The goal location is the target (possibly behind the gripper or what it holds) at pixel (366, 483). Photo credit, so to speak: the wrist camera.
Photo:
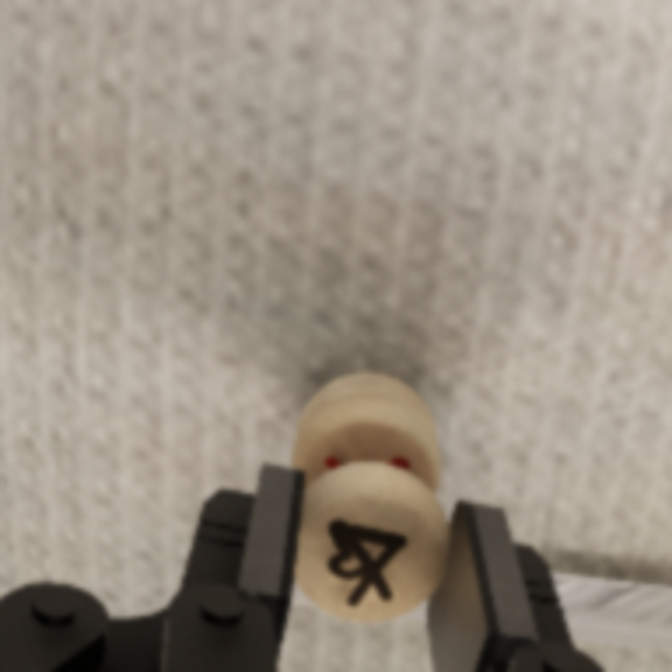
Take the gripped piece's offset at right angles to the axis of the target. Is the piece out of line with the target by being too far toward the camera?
No
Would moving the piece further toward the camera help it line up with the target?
Yes
